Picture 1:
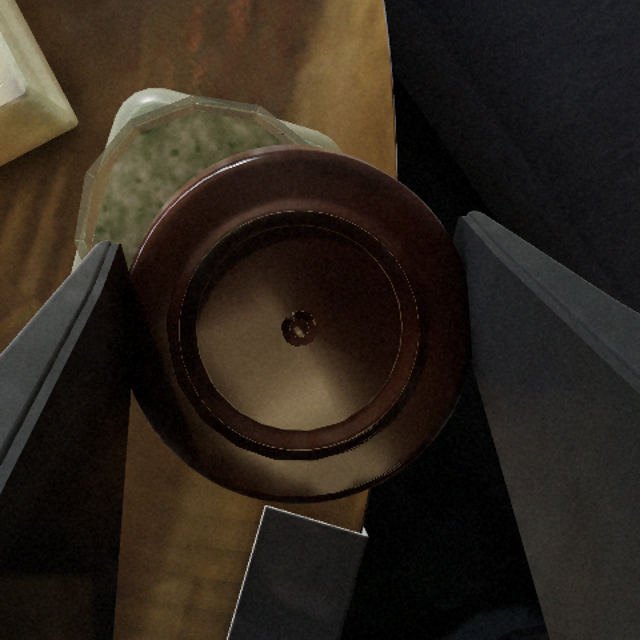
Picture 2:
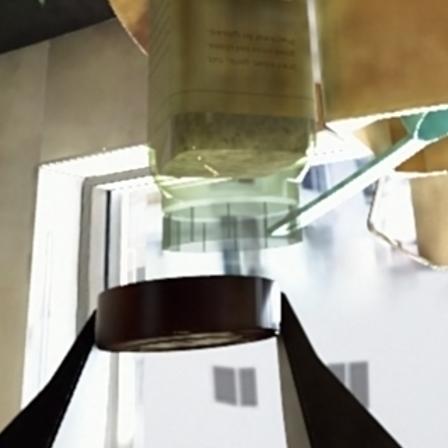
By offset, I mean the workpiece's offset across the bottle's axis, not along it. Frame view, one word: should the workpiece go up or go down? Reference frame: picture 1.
up
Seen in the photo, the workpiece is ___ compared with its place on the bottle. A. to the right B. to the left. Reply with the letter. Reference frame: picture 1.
A
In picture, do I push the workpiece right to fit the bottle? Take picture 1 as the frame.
No
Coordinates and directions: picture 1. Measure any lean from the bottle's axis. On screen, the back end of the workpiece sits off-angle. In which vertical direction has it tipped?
Down
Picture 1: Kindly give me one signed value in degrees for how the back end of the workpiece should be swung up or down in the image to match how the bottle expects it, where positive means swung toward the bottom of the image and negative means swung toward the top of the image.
-7°
